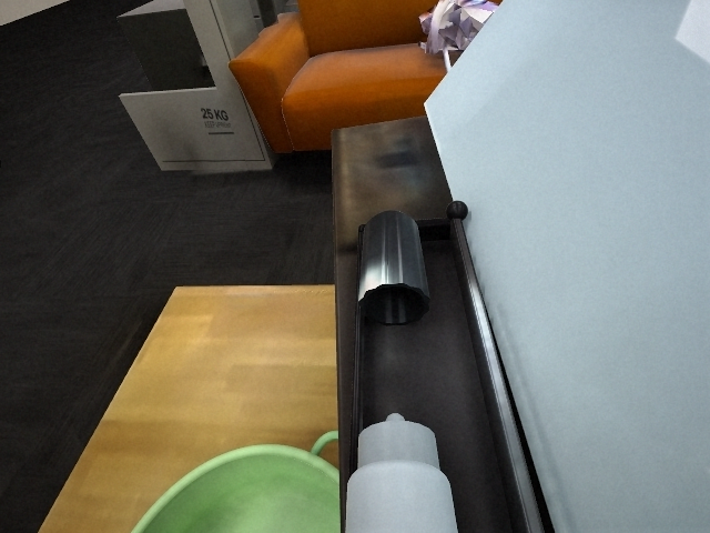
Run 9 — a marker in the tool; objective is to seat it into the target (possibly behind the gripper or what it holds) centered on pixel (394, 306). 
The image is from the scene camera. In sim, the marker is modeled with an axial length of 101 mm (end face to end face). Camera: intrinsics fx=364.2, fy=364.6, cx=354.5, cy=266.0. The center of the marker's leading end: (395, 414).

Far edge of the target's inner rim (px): (394, 323)
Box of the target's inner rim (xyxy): [364, 286, 424, 323]
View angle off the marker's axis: 61.4 degrees
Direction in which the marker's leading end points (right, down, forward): [0.03, -0.63, 0.77]
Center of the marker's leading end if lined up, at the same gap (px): (399, 420)
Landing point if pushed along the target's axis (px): (390, 298)
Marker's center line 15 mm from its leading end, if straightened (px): (398, 503)
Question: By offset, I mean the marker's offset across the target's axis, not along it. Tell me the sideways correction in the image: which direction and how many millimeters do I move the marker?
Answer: Right, 0.8 mm
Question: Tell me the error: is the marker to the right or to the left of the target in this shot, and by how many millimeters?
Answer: To the left, 0.8 millimeters
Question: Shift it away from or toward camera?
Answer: Away
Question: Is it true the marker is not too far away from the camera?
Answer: Yes
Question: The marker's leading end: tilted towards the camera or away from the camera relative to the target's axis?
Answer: Away
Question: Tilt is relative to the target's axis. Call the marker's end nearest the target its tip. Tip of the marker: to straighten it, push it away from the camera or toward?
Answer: Toward
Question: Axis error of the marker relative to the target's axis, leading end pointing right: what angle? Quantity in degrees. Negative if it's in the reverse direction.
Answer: -1.2
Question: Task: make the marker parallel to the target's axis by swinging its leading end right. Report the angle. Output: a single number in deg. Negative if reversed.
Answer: 1.2
